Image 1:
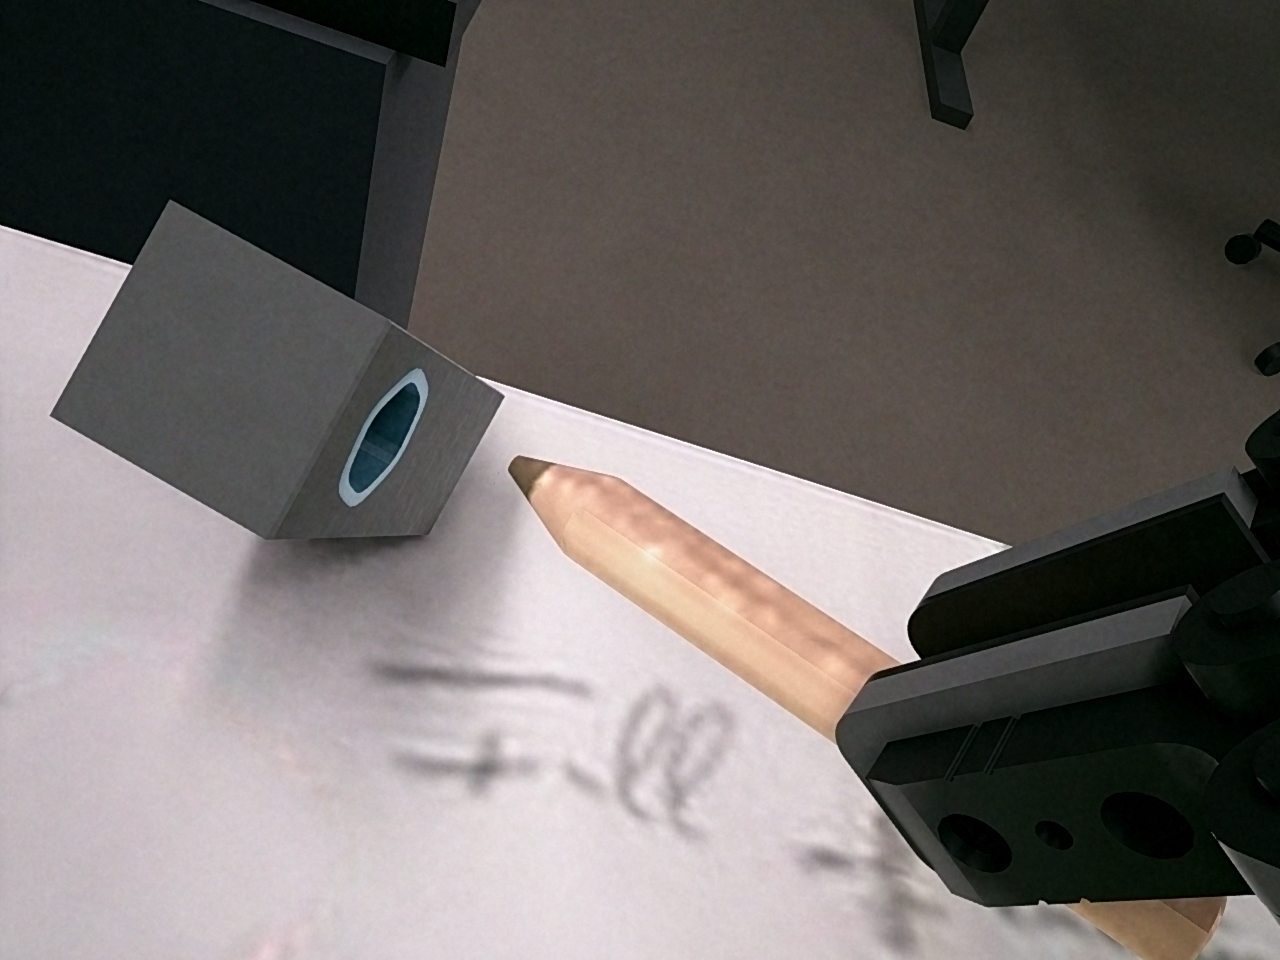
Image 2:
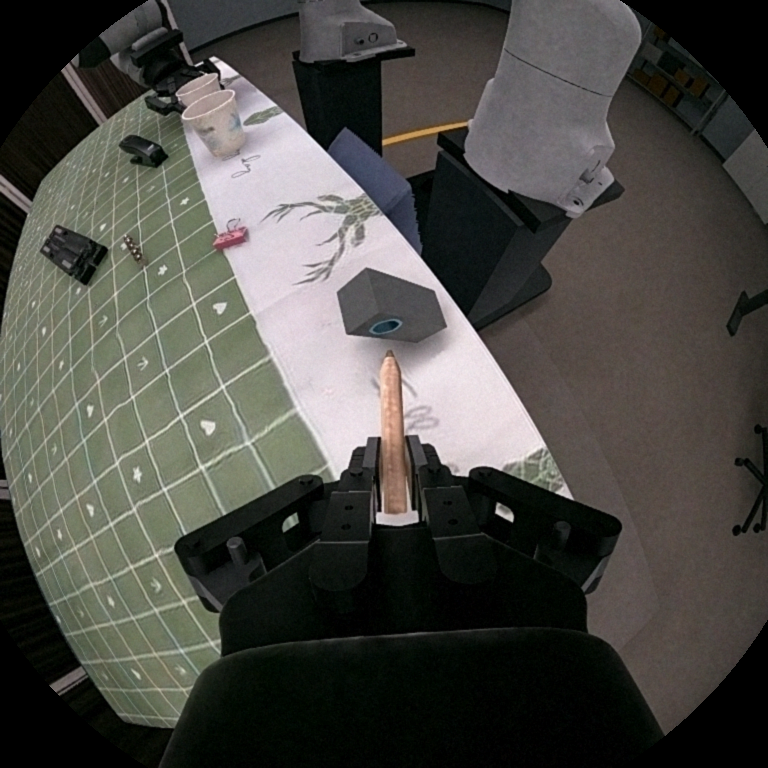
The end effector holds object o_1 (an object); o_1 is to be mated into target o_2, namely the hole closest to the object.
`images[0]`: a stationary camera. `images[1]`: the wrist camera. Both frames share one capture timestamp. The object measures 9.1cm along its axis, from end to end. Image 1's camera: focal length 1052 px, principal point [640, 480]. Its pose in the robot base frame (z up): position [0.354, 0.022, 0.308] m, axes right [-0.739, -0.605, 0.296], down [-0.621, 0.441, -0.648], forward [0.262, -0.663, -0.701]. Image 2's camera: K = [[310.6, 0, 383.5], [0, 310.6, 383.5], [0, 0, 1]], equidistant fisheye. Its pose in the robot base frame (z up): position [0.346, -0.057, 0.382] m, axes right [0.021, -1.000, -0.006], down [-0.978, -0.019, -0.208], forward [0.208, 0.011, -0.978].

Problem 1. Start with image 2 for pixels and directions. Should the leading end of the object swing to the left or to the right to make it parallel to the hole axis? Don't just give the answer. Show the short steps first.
Leading end at [389, 350]
50 mm back along its center line: [393, 437]
If it were straight, that would be at [412, 435]
The difference has a component of 18.8 px to the left
At about 1.85 px/mm, that's 18.8 / 1.85 = 10.2 mm
Its rear end leans asin(10.2 / 50) = 12° that way, so its leading end points to the right
So: left
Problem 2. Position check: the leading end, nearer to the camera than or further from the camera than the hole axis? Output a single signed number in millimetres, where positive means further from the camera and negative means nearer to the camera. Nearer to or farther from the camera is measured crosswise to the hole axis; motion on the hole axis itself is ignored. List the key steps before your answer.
Image 2: leading end at [389, 350], hole at [385, 327]
Image 1: leading end at [514, 464], hole at [385, 438]
Let g be the gap along the axis, d the offset away from image 2's camera, and s the offset to the right in image 2
s ≈ -1.7 mm
In image 2 it looks 13.8 mm out along the axis: 0.93 g + 0.37 d = 13.8
In image 1 it looks -5.1 mm across the axis (down is positive): 0.57 d - 0.82 s = -5.1
Solving: g = 19.4 mm, d = -11.4 mm
So: -11.4
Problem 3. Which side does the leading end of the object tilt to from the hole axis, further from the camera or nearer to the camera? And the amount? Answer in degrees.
further, 8°
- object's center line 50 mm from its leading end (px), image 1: [852, 693]
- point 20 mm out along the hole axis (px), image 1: [510, 508]
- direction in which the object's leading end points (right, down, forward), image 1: [-0.80, -0.52, 0.30]
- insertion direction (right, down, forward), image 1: [-0.87, -0.48, 0.08]
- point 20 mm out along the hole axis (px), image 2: [394, 356]
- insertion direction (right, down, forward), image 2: [-0.25, -0.95, 0.20]
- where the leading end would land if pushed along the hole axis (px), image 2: [381, 320]
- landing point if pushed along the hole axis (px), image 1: [384, 391]
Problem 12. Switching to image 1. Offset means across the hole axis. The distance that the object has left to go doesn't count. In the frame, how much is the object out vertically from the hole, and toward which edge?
5.3 mm, toward the top edge
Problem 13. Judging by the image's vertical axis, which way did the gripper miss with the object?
Up
